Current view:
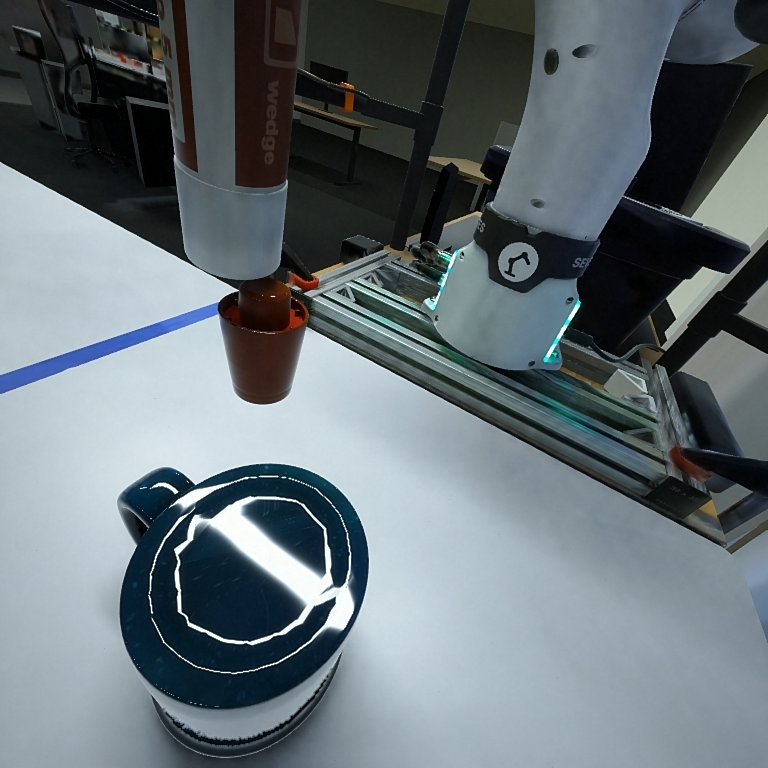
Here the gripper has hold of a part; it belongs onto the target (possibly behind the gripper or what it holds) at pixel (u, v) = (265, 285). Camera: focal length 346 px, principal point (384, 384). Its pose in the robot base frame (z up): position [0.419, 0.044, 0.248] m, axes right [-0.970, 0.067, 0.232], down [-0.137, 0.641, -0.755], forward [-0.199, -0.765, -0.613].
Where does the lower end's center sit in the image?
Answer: (234, 254)
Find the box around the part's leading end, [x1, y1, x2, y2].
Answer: [184, 230, 280, 280]
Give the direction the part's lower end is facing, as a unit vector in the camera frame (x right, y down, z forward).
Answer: [-0.30, 0.63, 0.71]
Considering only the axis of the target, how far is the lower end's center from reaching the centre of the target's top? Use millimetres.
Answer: 4.0 mm
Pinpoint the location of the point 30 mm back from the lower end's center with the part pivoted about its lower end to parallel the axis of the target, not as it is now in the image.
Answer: (228, 62)
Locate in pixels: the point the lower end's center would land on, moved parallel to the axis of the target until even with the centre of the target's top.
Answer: (235, 272)
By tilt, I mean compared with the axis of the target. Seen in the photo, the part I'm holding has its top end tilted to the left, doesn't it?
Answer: No
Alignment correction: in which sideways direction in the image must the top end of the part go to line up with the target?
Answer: Left
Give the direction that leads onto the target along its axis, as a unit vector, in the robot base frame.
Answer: [0.00, 0.00, -1.00]
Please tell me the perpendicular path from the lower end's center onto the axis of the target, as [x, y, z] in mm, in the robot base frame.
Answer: [-6.9, 3.7, 0.0]
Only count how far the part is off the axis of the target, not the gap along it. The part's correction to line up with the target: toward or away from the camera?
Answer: Toward
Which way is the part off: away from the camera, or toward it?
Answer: away
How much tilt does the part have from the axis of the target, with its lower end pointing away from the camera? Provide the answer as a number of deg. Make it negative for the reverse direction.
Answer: 10
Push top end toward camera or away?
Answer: away
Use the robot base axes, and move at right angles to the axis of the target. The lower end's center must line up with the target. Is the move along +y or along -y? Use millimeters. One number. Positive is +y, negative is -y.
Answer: 3.7
